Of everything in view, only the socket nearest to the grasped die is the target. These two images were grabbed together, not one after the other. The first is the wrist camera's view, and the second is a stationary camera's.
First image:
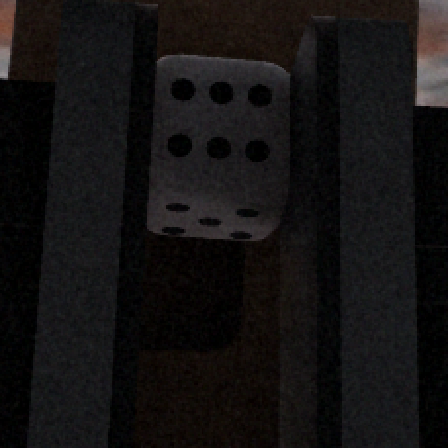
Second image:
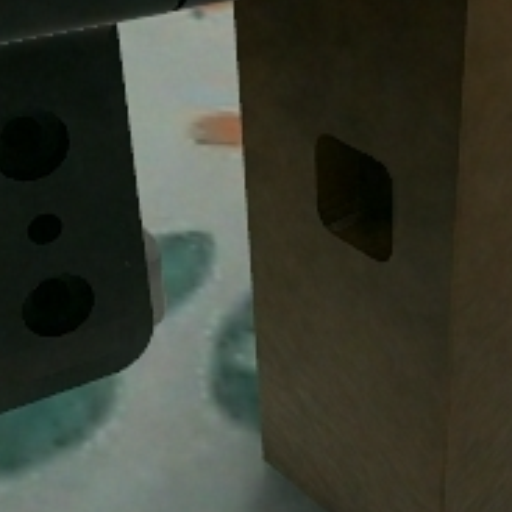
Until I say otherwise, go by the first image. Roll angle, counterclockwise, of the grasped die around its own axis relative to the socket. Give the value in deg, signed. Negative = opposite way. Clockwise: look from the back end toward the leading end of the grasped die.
+1

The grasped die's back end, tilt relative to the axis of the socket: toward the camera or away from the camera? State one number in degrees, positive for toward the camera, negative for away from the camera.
+3

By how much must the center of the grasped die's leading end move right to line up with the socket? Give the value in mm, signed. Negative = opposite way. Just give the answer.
-5.9

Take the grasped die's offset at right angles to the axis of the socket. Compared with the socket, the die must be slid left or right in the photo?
Left

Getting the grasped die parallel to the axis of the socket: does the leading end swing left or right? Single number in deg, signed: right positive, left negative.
+9
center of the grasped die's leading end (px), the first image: (207, 176)
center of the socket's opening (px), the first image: (168, 277)
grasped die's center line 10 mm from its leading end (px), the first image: (217, 130)
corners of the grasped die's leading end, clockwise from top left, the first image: (142, 105), (280, 116), (274, 248), (133, 238)
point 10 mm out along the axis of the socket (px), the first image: (155, 243)
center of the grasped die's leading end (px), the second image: (149, 259)
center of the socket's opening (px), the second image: (353, 198)
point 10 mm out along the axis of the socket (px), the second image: (289, 227)
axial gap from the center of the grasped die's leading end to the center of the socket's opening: 25.3 mm
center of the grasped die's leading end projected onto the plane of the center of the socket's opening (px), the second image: (321, 185)
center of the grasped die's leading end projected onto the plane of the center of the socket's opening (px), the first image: (231, 271)

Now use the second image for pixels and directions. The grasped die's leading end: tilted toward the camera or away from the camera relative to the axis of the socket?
toward

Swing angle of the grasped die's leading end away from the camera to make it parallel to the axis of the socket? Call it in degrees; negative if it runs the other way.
+8
